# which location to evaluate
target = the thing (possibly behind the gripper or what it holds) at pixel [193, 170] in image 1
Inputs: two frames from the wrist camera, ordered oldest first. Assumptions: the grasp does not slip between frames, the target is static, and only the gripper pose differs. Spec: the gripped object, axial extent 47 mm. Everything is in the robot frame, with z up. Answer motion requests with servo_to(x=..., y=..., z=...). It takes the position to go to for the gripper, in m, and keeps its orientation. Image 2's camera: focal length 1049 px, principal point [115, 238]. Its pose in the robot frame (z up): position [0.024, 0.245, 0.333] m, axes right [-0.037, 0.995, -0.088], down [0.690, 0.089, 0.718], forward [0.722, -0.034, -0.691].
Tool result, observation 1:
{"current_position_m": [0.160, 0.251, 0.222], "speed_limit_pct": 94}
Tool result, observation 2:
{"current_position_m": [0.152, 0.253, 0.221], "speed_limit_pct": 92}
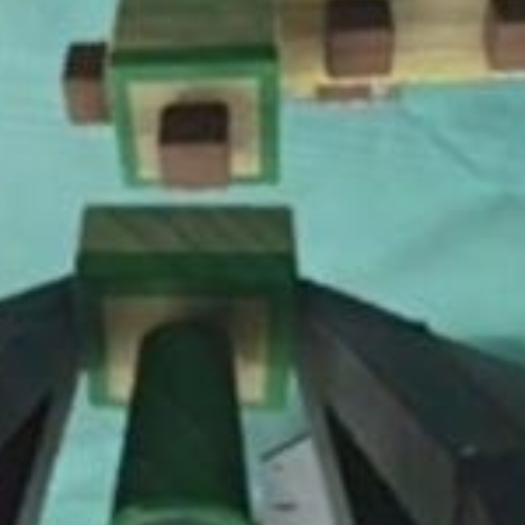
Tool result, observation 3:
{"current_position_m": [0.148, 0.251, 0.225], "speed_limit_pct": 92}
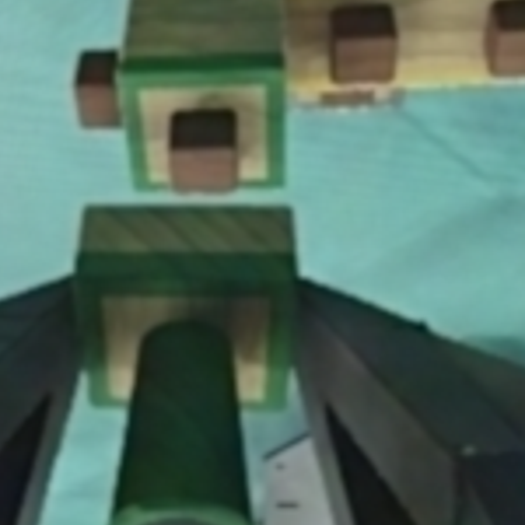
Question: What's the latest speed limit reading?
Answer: 92%

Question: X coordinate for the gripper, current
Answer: 0.148

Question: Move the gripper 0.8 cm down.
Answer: servo_to(x=0.148, y=0.251, z=0.217)
